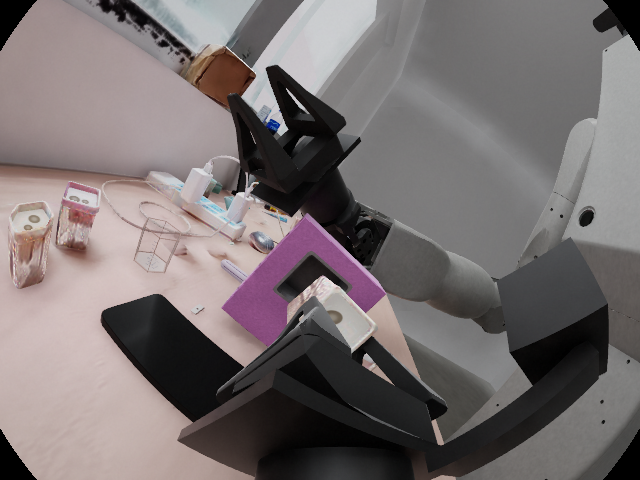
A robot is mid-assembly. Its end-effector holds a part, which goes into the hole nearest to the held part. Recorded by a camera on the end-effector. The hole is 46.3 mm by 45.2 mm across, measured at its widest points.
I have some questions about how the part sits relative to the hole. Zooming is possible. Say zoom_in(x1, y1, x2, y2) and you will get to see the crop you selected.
zoom_in(250, 190, 400, 340)
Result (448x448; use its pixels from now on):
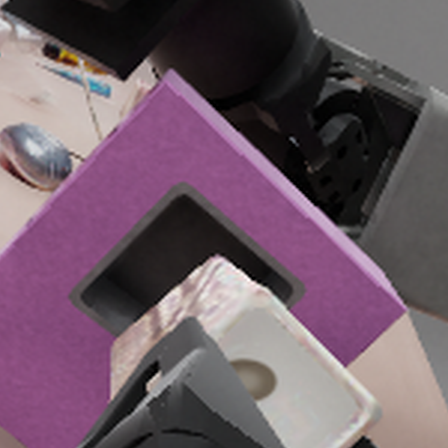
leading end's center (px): [210, 346]
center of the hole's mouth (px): [187, 294]
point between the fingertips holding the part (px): [254, 389]
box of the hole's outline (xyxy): [77, 187, 297, 391]
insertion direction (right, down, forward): [-0.01, -0.18, 0.98]
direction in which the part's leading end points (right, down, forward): [-0.18, -0.08, 0.98]
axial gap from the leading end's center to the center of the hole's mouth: 26 mm
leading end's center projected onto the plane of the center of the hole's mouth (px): [208, 307]
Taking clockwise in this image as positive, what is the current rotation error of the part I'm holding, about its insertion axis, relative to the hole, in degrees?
+6°
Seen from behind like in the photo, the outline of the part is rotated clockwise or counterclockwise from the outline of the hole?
clockwise
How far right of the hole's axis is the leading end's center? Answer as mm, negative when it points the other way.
6
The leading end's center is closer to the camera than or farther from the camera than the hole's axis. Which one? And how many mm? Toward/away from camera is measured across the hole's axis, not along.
farther, 4 mm
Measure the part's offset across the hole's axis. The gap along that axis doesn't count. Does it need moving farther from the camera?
No.
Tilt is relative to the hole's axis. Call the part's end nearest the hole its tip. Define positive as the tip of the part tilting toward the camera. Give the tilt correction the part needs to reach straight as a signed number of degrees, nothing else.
6
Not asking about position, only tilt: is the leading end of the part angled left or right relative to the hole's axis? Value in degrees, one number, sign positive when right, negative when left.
-9
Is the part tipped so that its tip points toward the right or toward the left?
Its tip points toward the left.
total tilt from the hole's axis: 11 degrees
